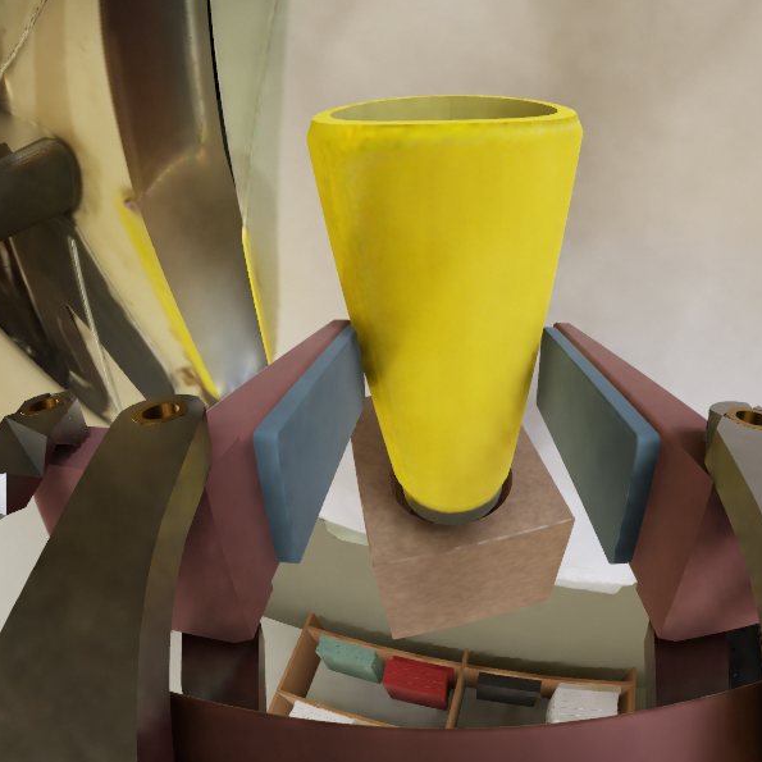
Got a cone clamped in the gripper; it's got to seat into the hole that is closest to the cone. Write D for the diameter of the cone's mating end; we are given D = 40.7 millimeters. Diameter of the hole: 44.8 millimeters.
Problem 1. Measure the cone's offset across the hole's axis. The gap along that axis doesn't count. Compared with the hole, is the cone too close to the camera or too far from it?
Too close

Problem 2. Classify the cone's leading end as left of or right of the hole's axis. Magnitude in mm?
1 mm right

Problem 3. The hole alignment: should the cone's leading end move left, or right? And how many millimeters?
1 mm left

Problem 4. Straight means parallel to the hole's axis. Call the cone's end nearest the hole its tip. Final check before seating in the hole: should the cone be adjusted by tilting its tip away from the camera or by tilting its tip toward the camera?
It should be adjusted by tilting its tip 3° toward the camera.

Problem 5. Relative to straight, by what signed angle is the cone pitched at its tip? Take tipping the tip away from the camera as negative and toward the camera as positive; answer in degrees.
-3°

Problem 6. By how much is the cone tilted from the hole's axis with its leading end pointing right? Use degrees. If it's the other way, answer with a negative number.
1

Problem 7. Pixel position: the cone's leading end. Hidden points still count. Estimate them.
(452, 484)

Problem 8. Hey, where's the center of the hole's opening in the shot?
(450, 474)

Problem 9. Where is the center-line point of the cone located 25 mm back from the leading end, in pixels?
(450, 430)

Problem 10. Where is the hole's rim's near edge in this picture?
(451, 524)

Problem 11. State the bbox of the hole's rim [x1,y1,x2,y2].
[388, 433, 512, 524]

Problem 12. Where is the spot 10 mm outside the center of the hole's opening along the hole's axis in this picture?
(450, 455)

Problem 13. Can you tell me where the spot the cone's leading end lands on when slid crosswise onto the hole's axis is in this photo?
(450, 454)

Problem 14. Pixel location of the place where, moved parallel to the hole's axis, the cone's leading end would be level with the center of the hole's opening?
(452, 504)
